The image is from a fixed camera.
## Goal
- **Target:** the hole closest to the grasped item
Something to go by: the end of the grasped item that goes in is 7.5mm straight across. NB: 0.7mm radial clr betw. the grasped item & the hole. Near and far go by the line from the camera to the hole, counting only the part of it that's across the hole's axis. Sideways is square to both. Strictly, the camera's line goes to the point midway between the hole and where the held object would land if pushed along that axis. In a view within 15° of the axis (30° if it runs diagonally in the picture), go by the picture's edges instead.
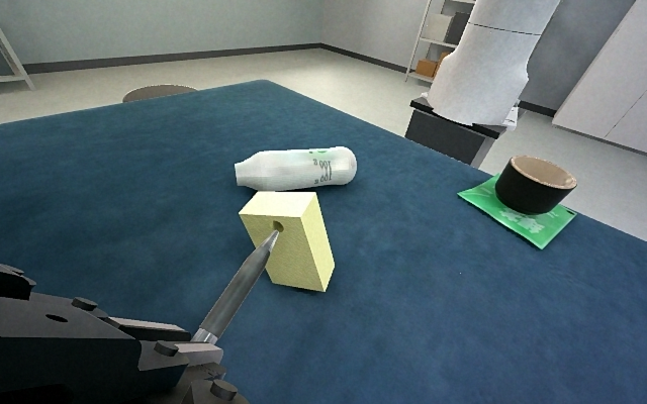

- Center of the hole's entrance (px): (276, 226)
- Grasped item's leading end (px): (276, 231)
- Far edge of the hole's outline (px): (273, 230)
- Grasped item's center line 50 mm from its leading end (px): (216, 321)
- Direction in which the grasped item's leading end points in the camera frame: [0.37, -0.66, 0.66]
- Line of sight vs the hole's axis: 52°
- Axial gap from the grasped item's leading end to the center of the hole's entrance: 6 mm
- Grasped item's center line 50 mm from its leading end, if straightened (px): (219, 317)
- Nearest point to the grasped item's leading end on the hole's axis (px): (271, 233)
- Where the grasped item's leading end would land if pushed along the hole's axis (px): (281, 224)
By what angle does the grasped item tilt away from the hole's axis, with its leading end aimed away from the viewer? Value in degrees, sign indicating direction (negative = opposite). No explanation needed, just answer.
-7
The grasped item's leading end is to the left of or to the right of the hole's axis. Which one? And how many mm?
Right, 2 mm
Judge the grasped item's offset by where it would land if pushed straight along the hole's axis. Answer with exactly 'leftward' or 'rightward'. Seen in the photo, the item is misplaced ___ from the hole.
rightward
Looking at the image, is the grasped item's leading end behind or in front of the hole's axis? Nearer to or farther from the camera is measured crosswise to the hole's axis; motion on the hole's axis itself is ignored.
In front
